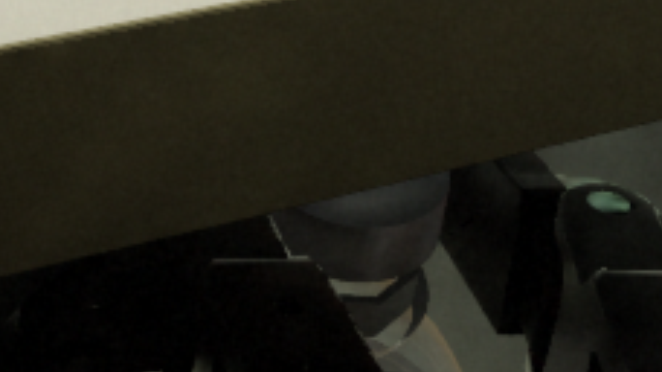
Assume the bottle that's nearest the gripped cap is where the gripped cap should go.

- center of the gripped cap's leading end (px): [347, 217]
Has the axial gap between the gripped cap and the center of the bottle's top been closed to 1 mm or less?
yes
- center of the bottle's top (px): [345, 246]
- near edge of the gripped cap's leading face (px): [337, 281]
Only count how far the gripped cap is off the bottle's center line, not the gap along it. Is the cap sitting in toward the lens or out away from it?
out
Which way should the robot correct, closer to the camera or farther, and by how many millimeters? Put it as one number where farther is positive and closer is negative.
-5.2 mm
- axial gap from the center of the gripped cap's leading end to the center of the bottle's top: 0.10 cm
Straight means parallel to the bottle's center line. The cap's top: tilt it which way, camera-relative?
Toward the camera.
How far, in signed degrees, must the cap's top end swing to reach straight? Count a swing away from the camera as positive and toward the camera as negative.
-3.9°
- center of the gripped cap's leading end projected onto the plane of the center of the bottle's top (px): [347, 221]
